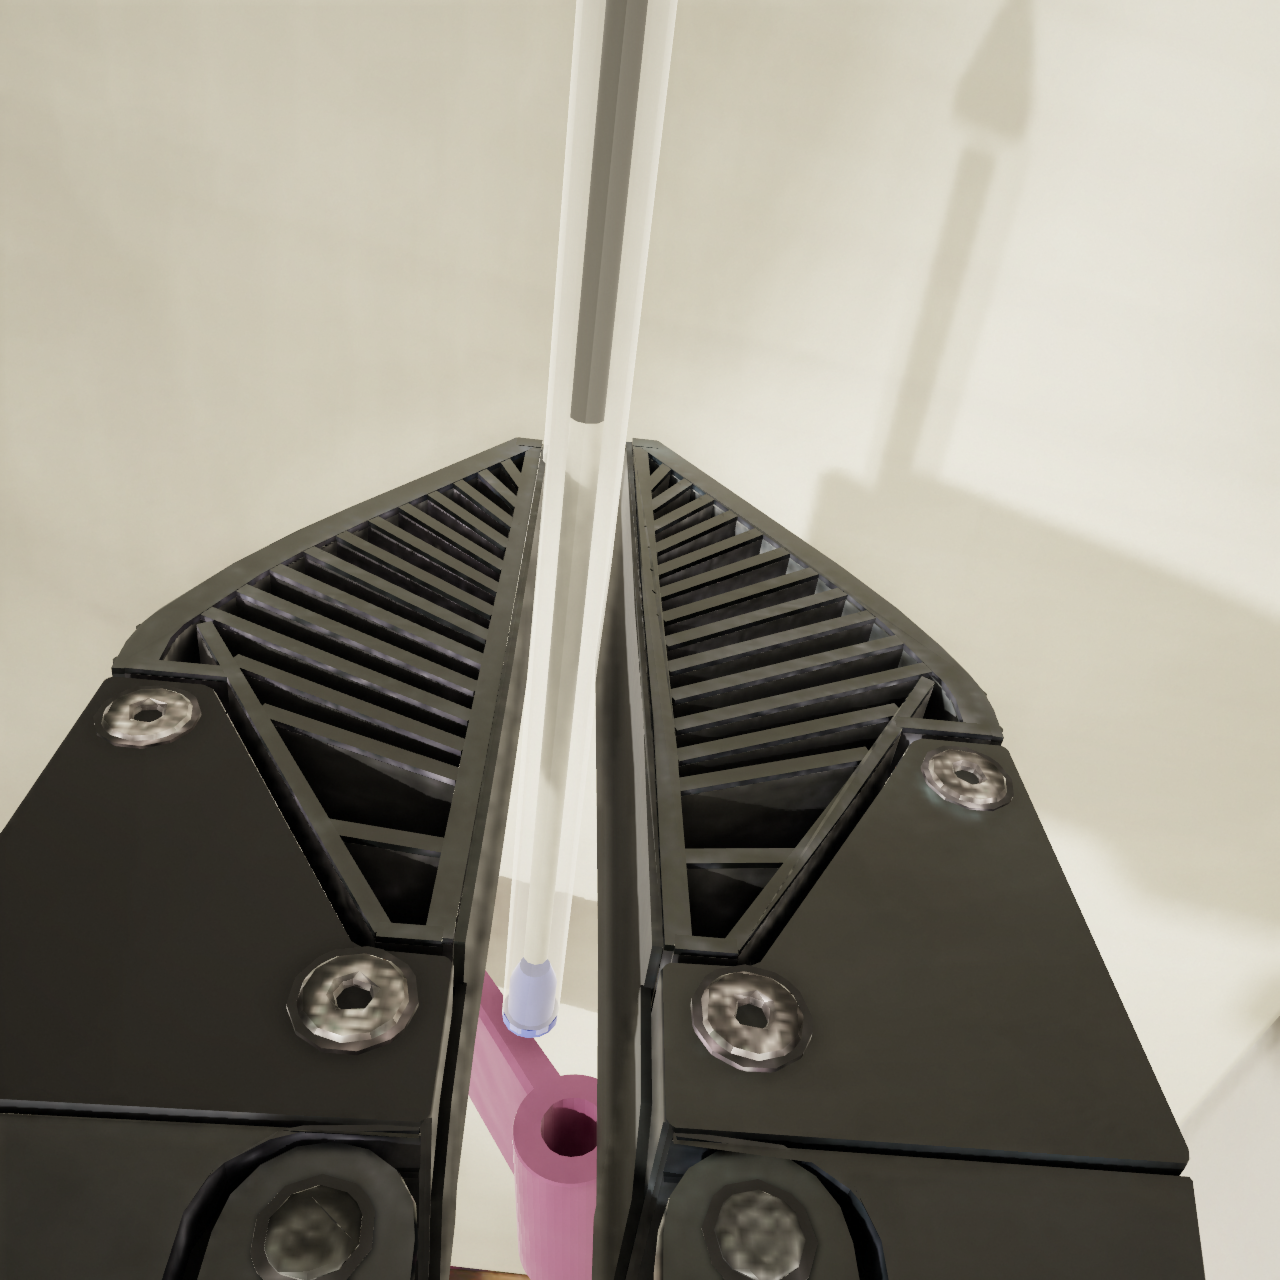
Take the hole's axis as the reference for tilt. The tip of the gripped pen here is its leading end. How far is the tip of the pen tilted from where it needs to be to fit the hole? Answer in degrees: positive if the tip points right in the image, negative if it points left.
-5°
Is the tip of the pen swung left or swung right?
It's swung left.
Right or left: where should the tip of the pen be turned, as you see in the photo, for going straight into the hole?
right
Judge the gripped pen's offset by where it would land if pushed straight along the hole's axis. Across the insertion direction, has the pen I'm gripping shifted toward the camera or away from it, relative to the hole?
It has shifted away from the camera.
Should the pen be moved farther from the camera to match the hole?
No
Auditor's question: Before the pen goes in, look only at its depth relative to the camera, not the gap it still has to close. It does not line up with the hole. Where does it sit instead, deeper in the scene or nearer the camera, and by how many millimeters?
Deeper in the scene, 7.5 mm
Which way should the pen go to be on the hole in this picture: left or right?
right
